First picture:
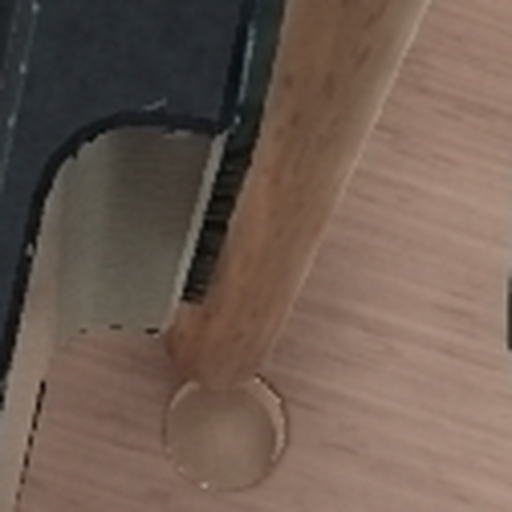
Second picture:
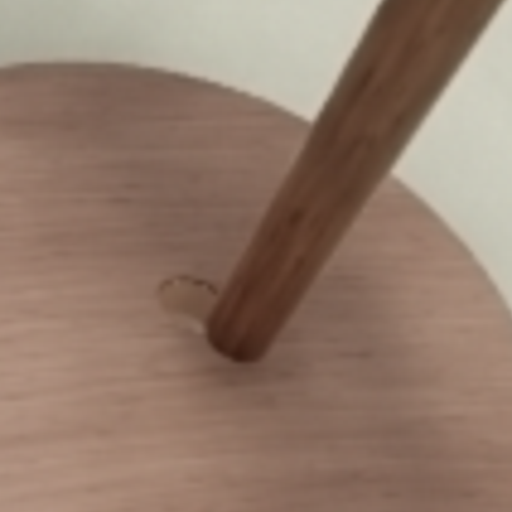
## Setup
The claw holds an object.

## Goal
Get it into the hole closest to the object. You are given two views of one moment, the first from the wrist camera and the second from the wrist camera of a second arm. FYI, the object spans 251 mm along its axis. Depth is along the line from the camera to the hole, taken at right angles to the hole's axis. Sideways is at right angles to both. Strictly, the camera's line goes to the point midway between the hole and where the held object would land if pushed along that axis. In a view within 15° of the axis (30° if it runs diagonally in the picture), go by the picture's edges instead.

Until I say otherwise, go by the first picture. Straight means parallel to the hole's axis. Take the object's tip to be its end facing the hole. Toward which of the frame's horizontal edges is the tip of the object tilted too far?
Toward the bottom edge
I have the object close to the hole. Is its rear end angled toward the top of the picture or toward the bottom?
Top
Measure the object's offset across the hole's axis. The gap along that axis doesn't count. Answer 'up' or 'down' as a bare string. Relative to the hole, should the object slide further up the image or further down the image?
down
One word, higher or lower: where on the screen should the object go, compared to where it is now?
lower
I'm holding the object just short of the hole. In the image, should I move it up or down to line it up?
down
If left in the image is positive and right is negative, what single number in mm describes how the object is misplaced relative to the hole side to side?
+1.2 mm
